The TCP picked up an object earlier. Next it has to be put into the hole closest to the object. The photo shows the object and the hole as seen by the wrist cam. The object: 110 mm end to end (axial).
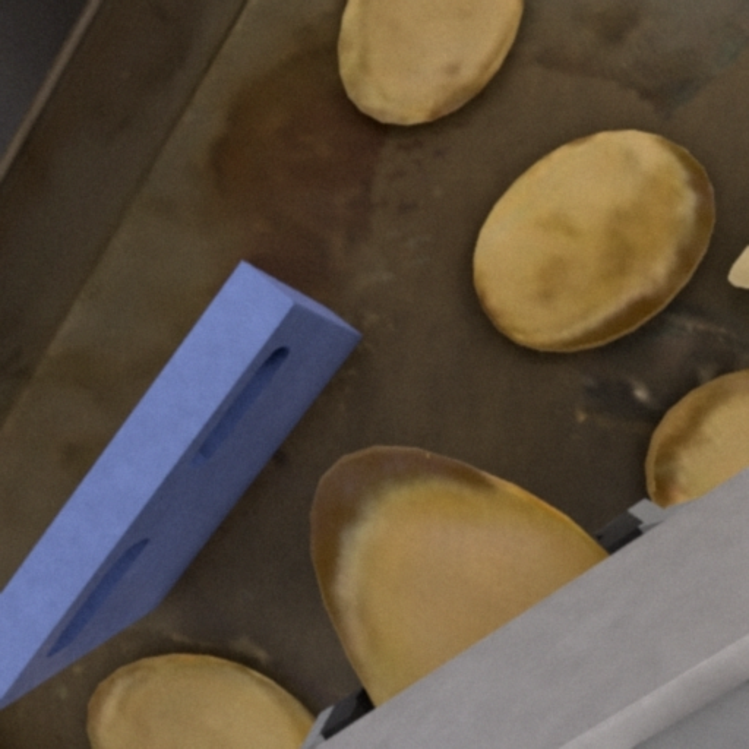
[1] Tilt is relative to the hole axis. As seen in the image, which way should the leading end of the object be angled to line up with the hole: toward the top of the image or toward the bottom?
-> bottom
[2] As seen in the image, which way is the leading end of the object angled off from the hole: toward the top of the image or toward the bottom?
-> top
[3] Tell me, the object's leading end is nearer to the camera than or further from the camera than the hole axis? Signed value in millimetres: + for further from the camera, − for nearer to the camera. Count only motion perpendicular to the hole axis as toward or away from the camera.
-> -8.8
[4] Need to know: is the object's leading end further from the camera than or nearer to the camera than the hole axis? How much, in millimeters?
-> nearer, 8.8 mm
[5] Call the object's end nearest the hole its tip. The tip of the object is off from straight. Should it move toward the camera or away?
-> toward
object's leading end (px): [332, 466]
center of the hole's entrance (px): [239, 408]
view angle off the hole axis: 71 degrees
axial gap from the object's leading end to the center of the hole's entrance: 33.1 mm
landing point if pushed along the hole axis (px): [242, 389]
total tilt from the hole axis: 8 degrees
